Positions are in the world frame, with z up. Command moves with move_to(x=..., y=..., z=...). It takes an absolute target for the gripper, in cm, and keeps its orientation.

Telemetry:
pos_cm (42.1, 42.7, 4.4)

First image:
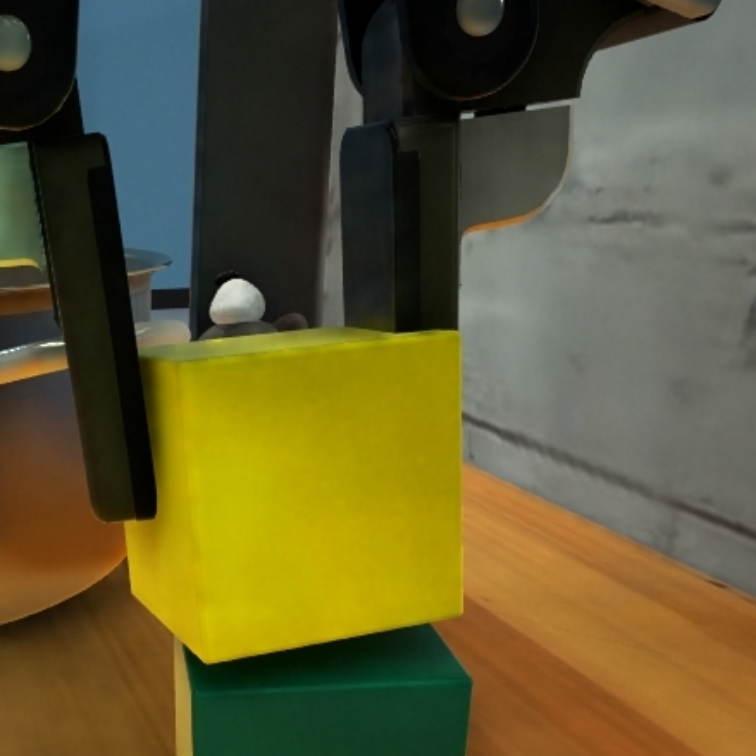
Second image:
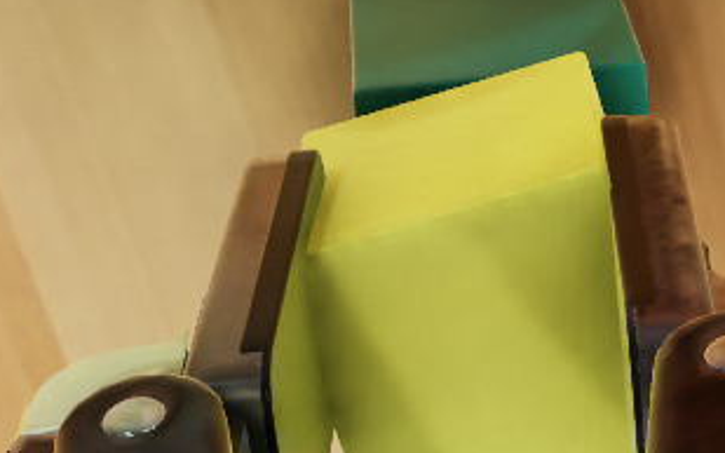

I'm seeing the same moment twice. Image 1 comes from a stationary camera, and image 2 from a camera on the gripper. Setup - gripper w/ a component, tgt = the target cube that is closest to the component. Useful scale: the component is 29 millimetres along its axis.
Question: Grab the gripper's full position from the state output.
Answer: (42.1, 42.7, 4.4)
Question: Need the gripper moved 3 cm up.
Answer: move_to(x=42.1, y=42.7, z=7.4)
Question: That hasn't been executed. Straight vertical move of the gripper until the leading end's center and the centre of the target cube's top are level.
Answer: move_to(x=42.1, y=42.7, z=4.1)
